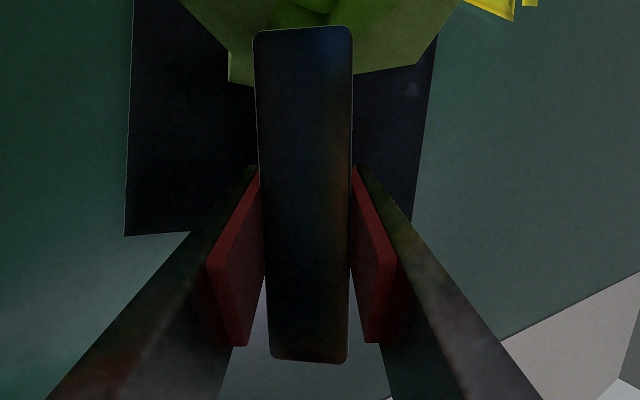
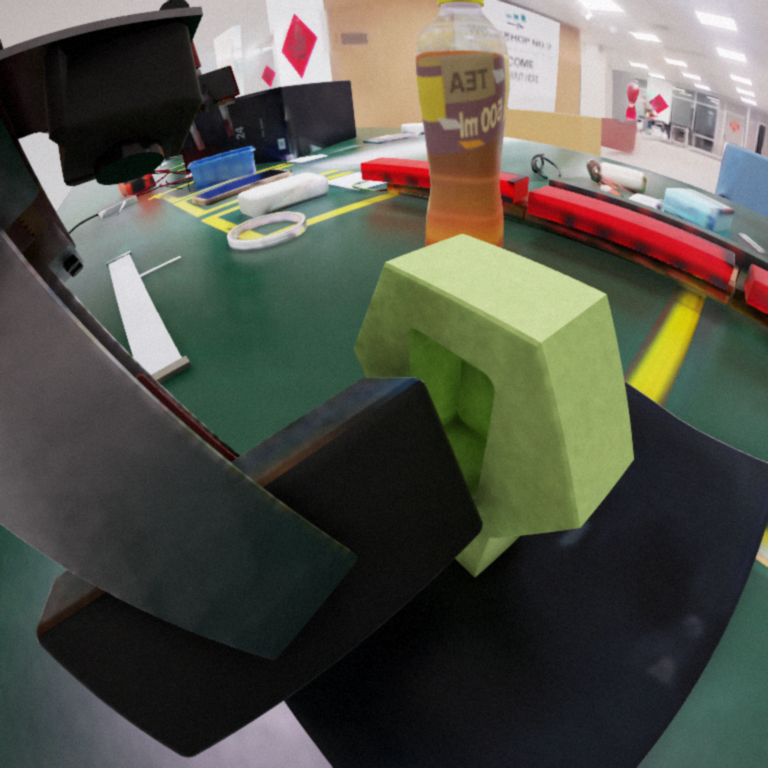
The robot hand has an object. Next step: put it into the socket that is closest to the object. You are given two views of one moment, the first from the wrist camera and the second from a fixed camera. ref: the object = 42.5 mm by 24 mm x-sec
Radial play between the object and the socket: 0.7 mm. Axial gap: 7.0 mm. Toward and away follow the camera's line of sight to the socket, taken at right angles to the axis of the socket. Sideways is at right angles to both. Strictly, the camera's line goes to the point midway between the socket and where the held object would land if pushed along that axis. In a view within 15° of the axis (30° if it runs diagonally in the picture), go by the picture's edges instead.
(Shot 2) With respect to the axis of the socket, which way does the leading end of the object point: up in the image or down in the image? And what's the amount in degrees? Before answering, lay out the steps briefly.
Leading end at (427, 451)
50 mm back along its center line: (251, 586)
If it were straight, that would be at (243, 572)
The difference has a component of 16.2 px down in the image
At about 4.88 px/mm, that's 16.2 / 4.88 = 3.3 mm
Its back end leans asin(3.3 / 50) = 4° that way, so its leading end points up in the image
Final answer: up, 4°

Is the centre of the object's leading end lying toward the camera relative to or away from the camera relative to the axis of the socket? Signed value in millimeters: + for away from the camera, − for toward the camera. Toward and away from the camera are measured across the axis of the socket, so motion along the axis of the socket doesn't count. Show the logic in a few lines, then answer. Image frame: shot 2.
Shot 2: leading end at (427, 451), socket at (445, 422)
Shot 1: leading end at (313, 61), socket at (315, 29)
Let g be the gap along the axis, d the offset away from shot 2's camera, and s the offset downward in shot 2
s ≈ 3.2 mm
In shot 2 it looks 7.3 mm out along the axis: 0.88 g + 0.48 d - 0.01 s = 7.3
In shot 1 it looks 0.0 mm across the axis (right is positive): -0.79 d + 0.62 s = 0.0
Solving: g = 7.0 mm, d = 2.5 mm
Final answer: +2.5

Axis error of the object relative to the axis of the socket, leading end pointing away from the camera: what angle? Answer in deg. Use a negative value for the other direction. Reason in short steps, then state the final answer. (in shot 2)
If it were straight, the object would be seen about 66° from end-on
It's seen about 63° from end-on
Its back end leans 66 - 63 = 3° toward the camera, so its leading end points away from the camera
Final answer: +3

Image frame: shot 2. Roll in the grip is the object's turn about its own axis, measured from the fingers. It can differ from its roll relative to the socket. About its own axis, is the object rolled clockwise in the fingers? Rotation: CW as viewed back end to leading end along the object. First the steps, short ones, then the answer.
Across its leading end, its midline runs from (392, 373) to (456, 515)
Square in the fingers, that would run from (400, 374) to (448, 512)
So it's rolled about 8° counterclockwise
Final answer: no

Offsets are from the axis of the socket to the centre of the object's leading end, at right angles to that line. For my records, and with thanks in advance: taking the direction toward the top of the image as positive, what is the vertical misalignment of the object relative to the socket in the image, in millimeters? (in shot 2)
-3.2 mm

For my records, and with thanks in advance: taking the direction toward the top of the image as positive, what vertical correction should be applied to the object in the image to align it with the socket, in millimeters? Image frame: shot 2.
+3.2 mm

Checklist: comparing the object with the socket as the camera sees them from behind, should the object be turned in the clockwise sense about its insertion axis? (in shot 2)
Yes

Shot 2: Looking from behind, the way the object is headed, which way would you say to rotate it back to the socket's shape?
Clockwise.

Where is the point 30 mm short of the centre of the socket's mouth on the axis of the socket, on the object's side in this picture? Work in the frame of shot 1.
(307, 136)

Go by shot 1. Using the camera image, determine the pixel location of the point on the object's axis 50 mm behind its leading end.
(315, 217)

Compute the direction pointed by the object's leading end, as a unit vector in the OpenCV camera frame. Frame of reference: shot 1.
[-0.01, -0.98, -0.17]

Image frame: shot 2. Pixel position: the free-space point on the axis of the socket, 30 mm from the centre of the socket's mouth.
(341, 492)

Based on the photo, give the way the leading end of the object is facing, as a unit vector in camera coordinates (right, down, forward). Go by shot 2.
[0.74, -0.49, 0.47]

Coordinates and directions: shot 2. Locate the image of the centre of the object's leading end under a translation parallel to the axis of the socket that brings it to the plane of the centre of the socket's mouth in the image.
(449, 436)

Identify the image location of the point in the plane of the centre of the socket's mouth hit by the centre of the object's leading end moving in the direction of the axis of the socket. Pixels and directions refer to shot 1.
(314, 37)

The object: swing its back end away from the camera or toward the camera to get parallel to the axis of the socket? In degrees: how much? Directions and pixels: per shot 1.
toward, 1°
